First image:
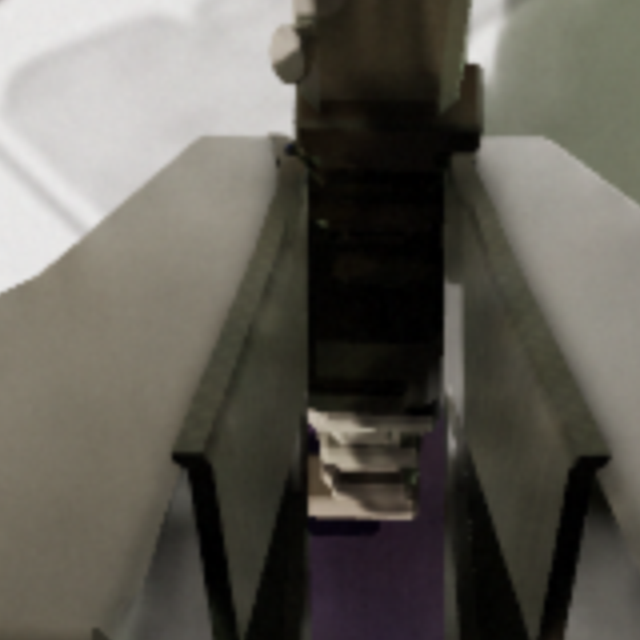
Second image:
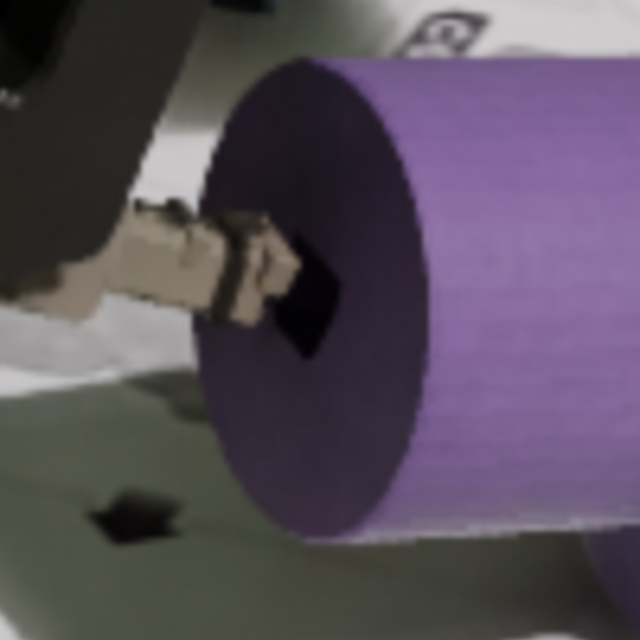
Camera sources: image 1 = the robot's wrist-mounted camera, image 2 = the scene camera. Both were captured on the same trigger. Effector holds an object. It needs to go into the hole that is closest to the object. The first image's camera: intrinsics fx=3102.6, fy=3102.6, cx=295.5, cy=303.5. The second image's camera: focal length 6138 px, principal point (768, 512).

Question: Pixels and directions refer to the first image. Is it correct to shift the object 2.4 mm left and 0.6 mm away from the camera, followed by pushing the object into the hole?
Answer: No. Tilt the object's tail end 2.5° left and 13.3° away from the camera, pivoting on its leading end. Then make that move, and push it straight in.
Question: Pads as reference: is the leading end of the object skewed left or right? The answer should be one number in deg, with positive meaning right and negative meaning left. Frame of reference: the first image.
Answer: -0.5
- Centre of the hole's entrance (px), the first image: (319, 483)
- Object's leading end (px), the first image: (362, 465)
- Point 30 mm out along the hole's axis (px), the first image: (279, 105)
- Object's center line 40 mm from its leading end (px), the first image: (370, 80)
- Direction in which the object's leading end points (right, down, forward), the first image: [0.01, 0.46, 0.89]
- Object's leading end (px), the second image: (264, 278)
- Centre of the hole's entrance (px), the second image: (306, 301)
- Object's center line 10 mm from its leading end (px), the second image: (138, 248)
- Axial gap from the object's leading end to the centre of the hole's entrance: 2.1 mm
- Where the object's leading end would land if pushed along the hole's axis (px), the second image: (291, 277)
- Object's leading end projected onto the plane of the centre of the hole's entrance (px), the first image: (364, 488)
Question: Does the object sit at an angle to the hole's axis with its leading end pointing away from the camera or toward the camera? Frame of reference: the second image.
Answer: Away
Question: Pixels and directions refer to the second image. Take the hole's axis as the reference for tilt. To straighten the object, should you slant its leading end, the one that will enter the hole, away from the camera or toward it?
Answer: toward
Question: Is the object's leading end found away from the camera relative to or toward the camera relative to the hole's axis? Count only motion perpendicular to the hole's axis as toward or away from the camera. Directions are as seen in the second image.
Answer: Away
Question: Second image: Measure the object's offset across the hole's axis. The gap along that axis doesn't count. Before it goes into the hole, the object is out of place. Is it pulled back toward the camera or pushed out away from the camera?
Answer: Pushed out
